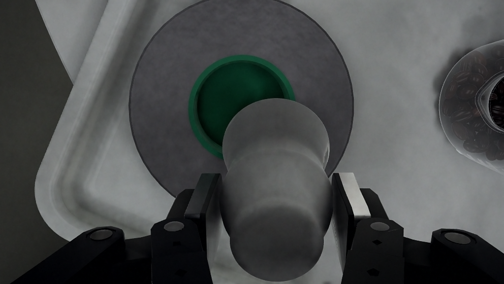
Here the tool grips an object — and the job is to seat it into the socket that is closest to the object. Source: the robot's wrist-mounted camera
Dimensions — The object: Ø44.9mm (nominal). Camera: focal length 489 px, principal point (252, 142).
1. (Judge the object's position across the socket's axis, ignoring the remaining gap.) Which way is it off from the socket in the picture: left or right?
Right

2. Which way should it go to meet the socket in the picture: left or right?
Left

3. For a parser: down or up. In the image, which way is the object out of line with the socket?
down

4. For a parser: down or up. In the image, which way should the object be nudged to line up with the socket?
up

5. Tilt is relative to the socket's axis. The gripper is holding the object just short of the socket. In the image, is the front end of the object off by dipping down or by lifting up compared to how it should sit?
up

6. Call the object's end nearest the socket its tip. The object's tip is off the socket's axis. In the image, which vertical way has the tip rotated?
Up

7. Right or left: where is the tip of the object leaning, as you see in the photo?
right

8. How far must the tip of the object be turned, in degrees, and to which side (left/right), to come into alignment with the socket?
5 degrees, left
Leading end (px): (275, 148)
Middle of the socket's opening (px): (242, 109)
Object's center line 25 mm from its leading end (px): (275, 176)
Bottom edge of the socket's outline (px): (242, 158)
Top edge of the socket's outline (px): (242, 60)
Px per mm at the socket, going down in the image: 2.1
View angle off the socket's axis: 3 deg
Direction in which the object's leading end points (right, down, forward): [0.04, -0.41, 0.91]

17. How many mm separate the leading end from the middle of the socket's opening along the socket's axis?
Can't tell exactly when looking along the axis: probably 14 to 38 mm. A side view would settle it.
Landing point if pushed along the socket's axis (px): (270, 141)
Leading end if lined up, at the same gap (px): (244, 112)
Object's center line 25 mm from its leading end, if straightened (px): (281, 157)
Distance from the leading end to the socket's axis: 20.0 mm
